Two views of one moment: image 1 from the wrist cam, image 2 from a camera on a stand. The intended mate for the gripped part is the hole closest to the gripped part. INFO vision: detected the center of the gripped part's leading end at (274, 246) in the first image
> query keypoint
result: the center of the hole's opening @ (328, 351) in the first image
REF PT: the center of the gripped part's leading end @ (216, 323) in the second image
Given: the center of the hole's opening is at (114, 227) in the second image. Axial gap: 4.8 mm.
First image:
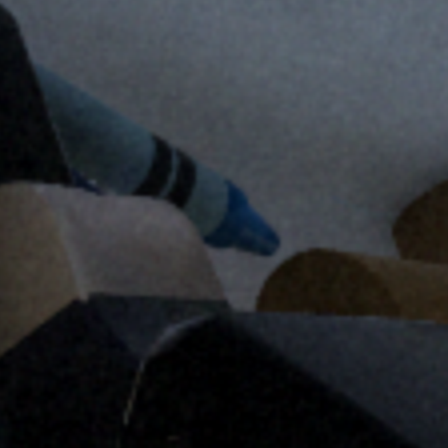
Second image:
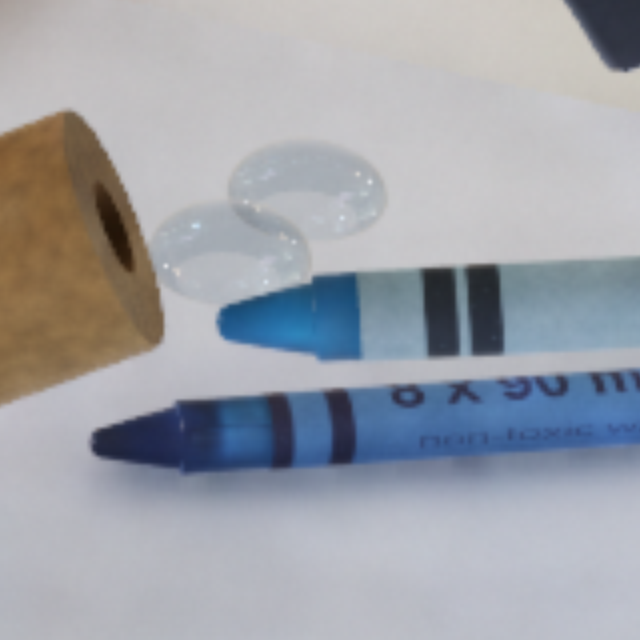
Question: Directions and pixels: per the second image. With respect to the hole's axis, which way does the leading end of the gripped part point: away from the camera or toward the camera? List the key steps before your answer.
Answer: If it were straight, the gripped part would be seen about 79° from end-on
It's seen about 88° from end-on
Its tail end leans 88 - 79 = 9° away from the camera, so its leading end points toward the camera
So: Toward
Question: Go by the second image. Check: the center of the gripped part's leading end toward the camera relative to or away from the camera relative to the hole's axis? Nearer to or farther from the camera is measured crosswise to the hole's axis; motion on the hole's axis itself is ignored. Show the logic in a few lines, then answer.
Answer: The second image: leading end at (216, 323), hole at (114, 227)
The first image: leading end at (274, 246), hole at (328, 351)
Let g be the gap along the axis, d the offset away from the second image's camera, and s the offset downward in the second image
s ≈ 11.1 mm
In the second image it looks 5.4 mm out along the axis: 0.98 g + 0.2 d = 5.4
In the first image it looks 5.0 mm out along the axis: 0.51 g + 0.86 d - 0.04 s = 5.0
Solving: g = 4.8 mm, d = 3.5 mm
So: Away
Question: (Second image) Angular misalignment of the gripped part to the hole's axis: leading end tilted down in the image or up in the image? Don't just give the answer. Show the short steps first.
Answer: Leading end at (216, 323)
30 mm back along its center line: (560, 306)
If it were straight, that would be at (536, 205)
The difference has a component of 104.5 px down in the image
At about 11.61 px/mm, that's 104.5 / 11.61 = 9.0 mm
Its tail end leans asin(9.0 / 30) = 17° that way, so its leading end points up in the image
So: Up
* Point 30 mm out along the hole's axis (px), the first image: (172, 347)
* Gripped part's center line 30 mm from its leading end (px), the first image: (98, 141)
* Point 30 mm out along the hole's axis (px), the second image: (432, 106)
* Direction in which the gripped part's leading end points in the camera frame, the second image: [-0.99, 0.06, 0.12]
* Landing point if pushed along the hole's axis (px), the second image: (166, 342)
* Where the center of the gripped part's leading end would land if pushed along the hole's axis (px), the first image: (295, 249)
